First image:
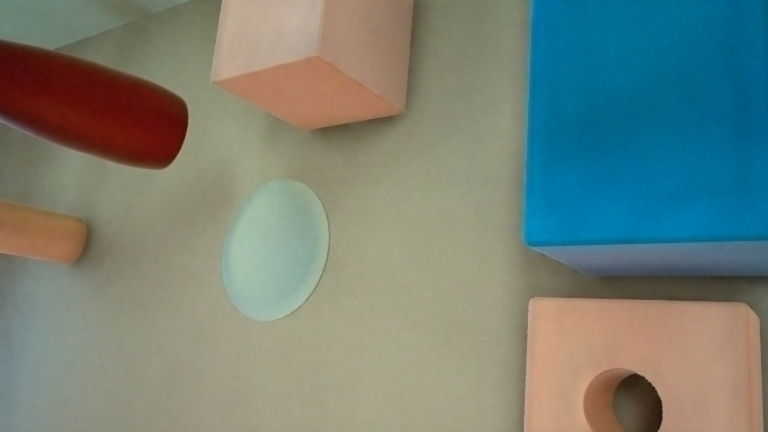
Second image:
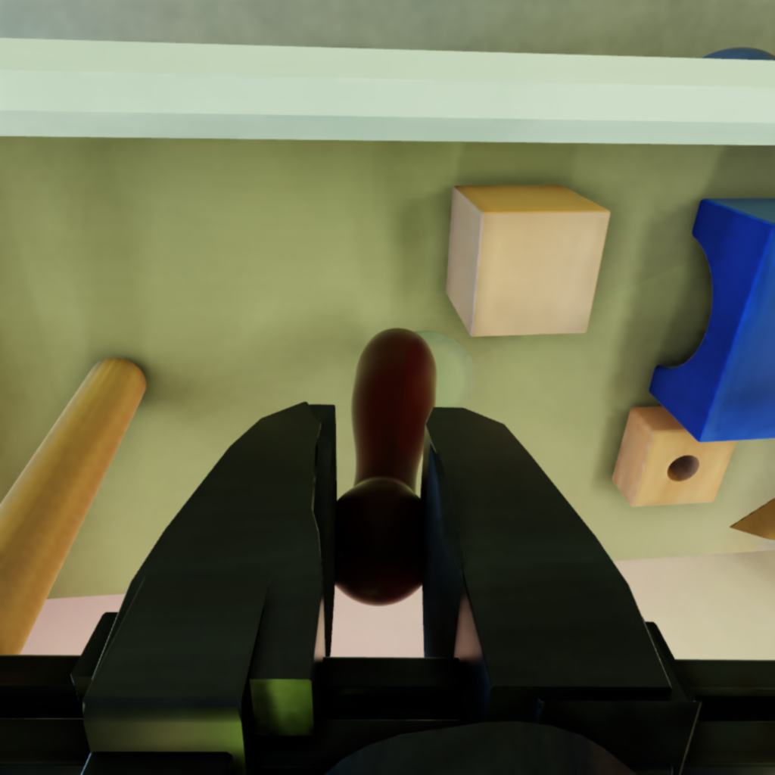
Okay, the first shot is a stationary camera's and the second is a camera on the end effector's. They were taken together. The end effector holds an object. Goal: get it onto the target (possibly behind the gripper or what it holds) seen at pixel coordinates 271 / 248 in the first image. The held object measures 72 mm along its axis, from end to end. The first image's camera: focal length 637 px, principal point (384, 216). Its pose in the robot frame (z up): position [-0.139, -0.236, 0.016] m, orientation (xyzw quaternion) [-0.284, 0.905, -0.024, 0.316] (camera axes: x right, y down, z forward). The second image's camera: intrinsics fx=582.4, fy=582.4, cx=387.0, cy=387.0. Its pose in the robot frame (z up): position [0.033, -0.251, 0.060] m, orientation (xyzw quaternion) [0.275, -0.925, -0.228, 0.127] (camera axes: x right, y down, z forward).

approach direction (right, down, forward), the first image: [0.56, 0.22, 0.80]
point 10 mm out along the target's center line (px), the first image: (240, 240)
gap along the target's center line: 25.0 mm
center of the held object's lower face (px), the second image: (397, 358)
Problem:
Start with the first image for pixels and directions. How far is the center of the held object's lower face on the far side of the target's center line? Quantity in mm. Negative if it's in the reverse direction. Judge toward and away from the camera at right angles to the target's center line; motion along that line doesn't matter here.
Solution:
+16.1
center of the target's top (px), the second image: (420, 383)
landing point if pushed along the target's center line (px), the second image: (386, 318)
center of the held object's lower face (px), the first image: (169, 133)
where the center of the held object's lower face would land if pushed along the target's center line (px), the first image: (251, 166)
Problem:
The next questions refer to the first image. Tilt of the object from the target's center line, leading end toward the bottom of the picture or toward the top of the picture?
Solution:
up
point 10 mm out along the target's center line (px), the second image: (425, 400)
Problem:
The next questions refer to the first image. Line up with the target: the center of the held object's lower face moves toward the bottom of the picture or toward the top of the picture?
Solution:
down
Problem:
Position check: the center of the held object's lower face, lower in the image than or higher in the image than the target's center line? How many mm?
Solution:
higher, 17.4 mm
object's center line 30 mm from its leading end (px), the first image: (22, 86)
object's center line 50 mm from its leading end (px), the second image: (384, 489)
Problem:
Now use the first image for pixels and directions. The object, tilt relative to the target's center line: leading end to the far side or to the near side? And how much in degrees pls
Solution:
near side, 9°
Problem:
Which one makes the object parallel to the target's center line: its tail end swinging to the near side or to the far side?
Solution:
near side
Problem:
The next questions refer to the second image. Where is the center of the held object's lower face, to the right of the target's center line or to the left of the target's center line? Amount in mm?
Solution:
left, 3.8 mm
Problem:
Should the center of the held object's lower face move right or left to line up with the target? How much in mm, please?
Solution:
right, 3.8 mm
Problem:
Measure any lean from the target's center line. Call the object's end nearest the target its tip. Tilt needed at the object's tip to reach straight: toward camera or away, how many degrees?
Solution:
Toward, 3°
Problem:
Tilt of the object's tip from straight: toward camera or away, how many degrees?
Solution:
Away, 3°
